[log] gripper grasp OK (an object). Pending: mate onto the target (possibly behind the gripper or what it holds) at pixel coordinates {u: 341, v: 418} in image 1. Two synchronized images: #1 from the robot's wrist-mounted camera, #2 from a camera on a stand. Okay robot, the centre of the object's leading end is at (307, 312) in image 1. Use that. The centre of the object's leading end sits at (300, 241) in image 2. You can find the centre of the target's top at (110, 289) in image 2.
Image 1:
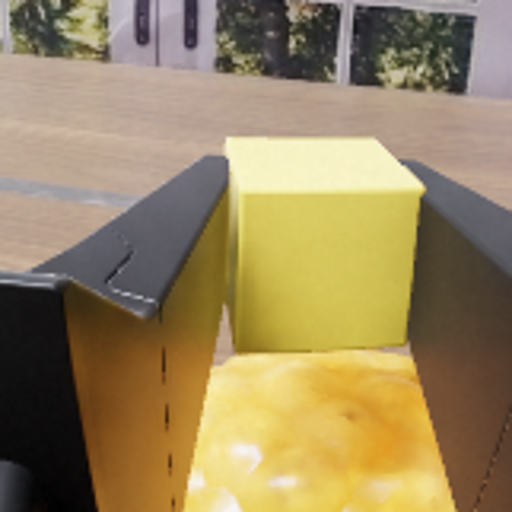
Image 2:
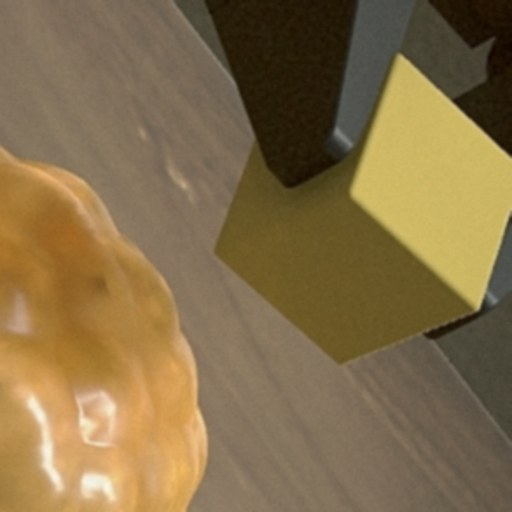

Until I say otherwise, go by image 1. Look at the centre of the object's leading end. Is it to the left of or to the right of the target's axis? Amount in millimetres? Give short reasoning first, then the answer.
Leading end at (307, 312), target at (341, 418)
Gap along the axis ≈ 26.2 mm
Pushed straight on, it lands at (296, 429)
Its miss has a component of 43.5 px to the left
Scale that way ≈ 5.71 px/mm
Offset = 43.5 / 5.71 = 7.6 mm
Answer: Left, 7.6 mm
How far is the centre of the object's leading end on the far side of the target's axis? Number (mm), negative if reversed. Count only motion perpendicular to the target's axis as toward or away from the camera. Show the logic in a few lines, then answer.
Image 1: leading end at (307, 312), target at (341, 418)
Image 2: leading end at (300, 241), target at (110, 289)
Let g be the gap along the axis, d the offset away from image 1's camera, and s the offset to the right in image 1
s ≈ -7.6 mm
In image 1 it looks 15.8 mm out along the axis: 0.71 g + 0.7 d + 0.03 s = 15.8
In image 2 it looks 24.5 mm out along the axis: 0.8 g - 0.57 d - 0.16 s = 24.5
Solving: g = 26.4 mm, d = -3.8 mm
Answer: -3.8
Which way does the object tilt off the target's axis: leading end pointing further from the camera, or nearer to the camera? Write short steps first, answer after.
If it were straight, the object would be seen about 54° from end-on
It's seen about 61° from end-on
Its rear end leans 61 - 54 = 7° further from the camera, so its leading end points nearer to the camera
Answer: Nearer
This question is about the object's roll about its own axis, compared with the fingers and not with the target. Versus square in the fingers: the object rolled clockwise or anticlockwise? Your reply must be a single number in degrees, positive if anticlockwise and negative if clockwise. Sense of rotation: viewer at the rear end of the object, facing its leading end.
6
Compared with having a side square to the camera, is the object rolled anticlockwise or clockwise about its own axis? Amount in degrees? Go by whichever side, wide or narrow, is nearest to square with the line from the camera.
Anticlockwise, 12°
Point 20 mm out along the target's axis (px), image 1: (353, 333)
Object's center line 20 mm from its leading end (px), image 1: (315, 190)
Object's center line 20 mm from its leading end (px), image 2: (413, 192)
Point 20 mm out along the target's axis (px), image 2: (220, 229)
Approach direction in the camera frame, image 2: [-0.66, 0.36, 0.65]
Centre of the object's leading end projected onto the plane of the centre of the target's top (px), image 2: (155, 318)
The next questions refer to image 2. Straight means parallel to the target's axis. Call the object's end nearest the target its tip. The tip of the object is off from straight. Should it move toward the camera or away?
toward
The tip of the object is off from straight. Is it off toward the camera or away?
away
